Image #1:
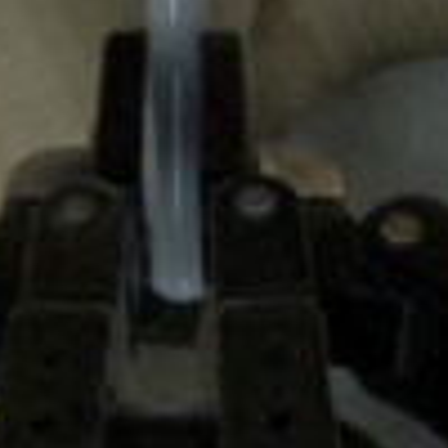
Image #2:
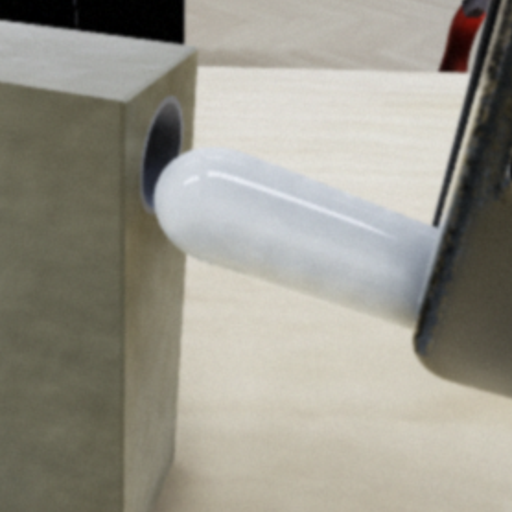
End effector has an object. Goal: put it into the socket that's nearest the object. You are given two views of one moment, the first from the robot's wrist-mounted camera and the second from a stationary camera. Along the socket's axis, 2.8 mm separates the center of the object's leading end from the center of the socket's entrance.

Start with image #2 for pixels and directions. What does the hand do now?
Tilt the object's back end 9° toward the top of the picture, pivoting on its leading end. Move the object 3 mm toward the top of the picture and 9 mm to the far side. Then slide it straight in.
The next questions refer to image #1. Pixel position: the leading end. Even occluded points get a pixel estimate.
(181, 294)
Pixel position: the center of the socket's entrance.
(132, 301)
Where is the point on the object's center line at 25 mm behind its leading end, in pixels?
(179, 174)
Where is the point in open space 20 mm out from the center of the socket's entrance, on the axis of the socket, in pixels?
(118, 217)
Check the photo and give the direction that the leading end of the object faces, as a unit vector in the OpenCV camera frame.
[0.03, 0.89, 0.46]
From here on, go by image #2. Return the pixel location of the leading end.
(159, 183)
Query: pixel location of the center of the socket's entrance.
(163, 155)
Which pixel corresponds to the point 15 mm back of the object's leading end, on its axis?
(283, 227)
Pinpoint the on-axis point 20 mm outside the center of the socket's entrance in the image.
(319, 183)
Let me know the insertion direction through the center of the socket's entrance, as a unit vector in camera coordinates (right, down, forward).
[-0.95, -0.19, 0.24]
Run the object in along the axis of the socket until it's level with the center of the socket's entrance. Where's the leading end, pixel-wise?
(136, 178)
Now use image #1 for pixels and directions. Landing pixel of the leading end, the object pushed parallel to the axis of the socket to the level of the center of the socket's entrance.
(183, 306)
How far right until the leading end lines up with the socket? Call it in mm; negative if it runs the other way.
-9
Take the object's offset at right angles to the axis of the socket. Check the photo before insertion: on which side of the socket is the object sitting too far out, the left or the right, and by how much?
The right, 9 mm
